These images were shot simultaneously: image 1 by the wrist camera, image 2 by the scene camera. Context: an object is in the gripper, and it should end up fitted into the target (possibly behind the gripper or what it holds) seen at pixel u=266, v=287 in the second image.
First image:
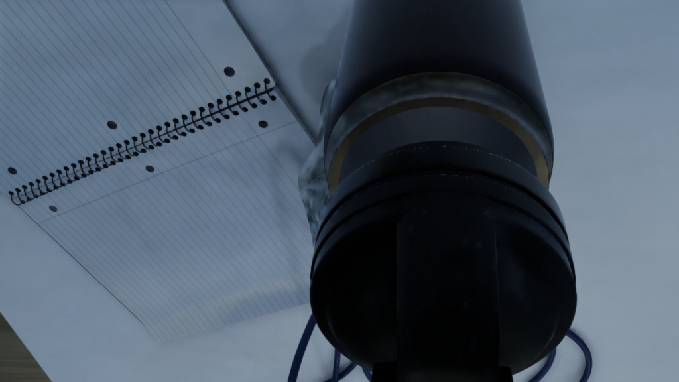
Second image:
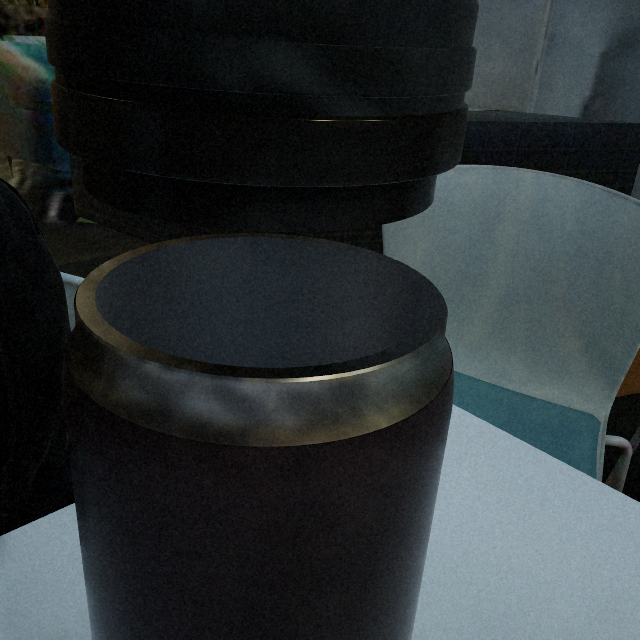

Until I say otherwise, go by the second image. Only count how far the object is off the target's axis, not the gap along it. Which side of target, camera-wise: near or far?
Far.
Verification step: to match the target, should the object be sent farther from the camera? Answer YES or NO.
NO
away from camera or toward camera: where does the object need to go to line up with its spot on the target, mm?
toward camera, 2.7 mm
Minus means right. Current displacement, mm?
1.2 mm
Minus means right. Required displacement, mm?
-1.2 mm
